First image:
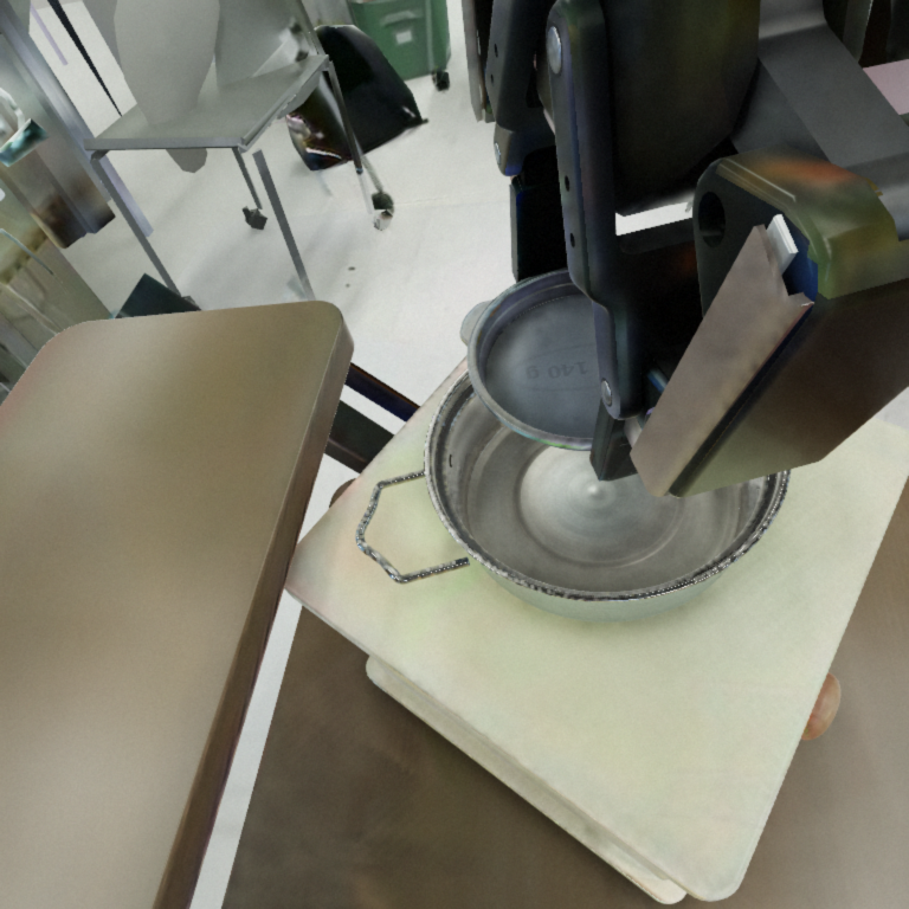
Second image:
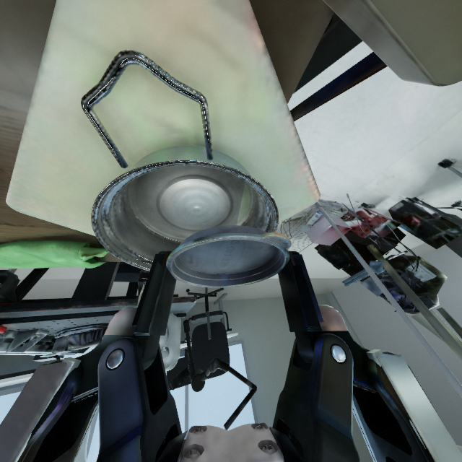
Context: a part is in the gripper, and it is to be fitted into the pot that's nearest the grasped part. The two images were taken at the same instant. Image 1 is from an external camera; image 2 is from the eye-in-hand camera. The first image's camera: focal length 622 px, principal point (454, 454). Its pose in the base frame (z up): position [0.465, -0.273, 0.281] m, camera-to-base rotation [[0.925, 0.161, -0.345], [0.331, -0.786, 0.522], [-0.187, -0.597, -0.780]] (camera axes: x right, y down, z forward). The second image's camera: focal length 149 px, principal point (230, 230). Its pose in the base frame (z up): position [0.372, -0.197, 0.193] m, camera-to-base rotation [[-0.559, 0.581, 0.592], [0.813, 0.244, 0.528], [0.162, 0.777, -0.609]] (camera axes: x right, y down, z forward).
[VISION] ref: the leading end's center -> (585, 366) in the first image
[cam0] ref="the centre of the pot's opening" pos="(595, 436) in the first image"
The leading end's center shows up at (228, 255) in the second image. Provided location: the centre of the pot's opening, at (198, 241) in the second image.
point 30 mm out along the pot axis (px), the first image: (594, 360)
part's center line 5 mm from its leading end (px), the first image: (586, 354)
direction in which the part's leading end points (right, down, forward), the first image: [0.14, 0.54, 0.83]
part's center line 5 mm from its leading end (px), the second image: (228, 263)
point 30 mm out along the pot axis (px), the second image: (199, 291)
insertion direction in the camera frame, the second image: [-0.16, -0.78, 0.61]
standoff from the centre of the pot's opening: 11 mm
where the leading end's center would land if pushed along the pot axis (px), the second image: (225, 241)
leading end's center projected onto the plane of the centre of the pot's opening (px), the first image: (586, 391)
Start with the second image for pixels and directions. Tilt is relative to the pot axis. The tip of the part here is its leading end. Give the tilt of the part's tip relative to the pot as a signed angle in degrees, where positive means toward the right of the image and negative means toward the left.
+5°
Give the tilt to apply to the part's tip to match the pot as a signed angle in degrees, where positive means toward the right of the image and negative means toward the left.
-5°
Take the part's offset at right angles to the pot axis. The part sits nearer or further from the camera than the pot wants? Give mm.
Further, 3 mm.
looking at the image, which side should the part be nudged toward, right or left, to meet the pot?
left
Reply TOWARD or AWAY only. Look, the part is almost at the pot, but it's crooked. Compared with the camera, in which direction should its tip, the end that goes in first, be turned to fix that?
AWAY
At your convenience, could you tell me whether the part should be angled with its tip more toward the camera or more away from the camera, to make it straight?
Away
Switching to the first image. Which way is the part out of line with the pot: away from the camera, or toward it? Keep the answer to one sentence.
It is out of line away from the camera.
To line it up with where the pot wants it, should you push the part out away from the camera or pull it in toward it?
Pull in
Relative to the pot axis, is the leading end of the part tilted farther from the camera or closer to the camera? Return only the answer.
farther
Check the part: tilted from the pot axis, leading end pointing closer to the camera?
no
